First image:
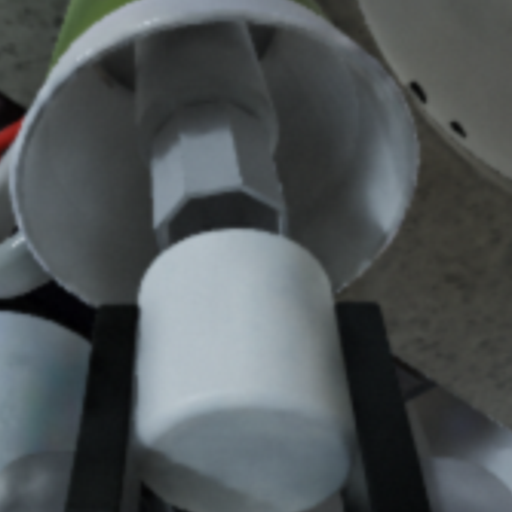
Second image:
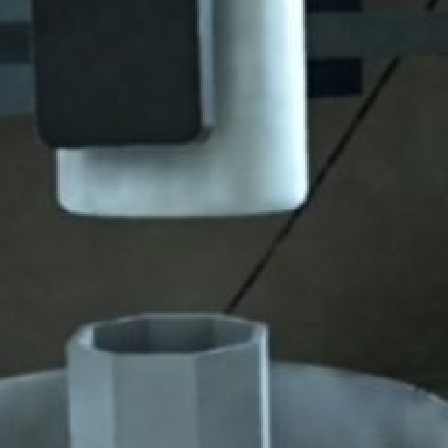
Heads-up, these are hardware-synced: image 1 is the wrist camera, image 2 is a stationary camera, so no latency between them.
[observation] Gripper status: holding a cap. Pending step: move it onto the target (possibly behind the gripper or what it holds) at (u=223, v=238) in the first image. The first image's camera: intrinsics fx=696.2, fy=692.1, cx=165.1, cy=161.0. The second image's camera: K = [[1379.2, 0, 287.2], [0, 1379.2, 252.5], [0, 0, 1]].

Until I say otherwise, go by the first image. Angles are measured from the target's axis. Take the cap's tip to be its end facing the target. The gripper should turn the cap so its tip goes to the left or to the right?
So the tip goes to the left.
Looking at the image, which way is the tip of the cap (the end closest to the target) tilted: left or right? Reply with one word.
right
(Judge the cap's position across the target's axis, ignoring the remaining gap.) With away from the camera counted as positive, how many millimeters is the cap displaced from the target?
-3 mm
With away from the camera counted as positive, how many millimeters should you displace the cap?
3 mm
